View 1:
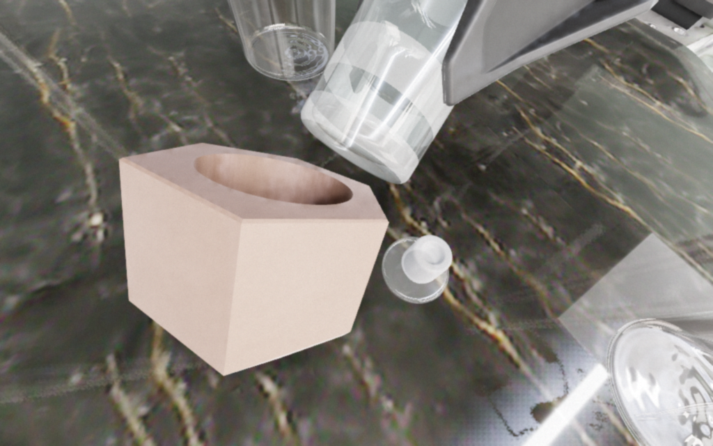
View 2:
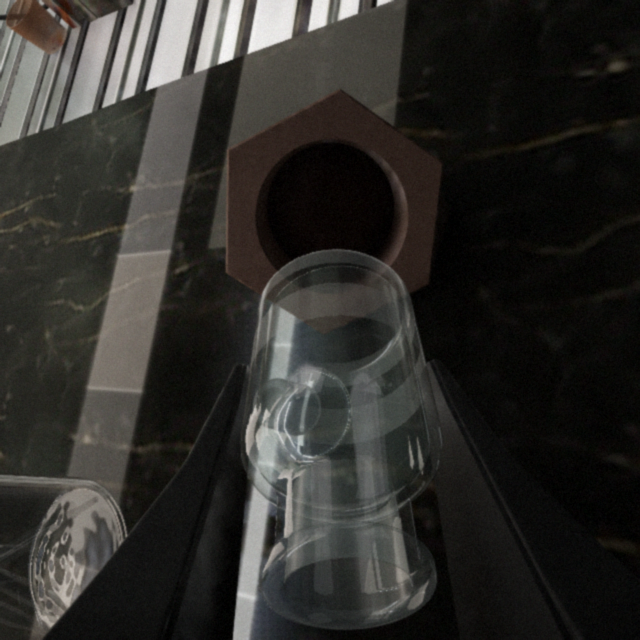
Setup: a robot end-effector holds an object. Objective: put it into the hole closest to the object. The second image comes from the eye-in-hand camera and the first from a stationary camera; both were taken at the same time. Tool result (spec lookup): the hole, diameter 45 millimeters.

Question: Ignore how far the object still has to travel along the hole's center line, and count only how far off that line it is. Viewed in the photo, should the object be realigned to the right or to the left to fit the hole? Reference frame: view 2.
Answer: Left
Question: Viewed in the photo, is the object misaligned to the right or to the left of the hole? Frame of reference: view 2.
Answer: Right
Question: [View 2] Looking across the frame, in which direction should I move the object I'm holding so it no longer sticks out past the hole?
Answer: To the left.
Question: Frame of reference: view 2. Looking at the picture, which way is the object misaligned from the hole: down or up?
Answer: Down
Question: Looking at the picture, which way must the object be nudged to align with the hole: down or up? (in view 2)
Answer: Up
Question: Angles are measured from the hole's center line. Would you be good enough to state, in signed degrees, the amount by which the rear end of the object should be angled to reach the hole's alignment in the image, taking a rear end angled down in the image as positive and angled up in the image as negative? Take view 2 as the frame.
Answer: -22°
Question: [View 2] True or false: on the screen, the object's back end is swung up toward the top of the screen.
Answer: False
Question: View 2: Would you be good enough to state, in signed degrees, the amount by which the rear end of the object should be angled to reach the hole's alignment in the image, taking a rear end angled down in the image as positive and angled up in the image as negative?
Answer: -22°
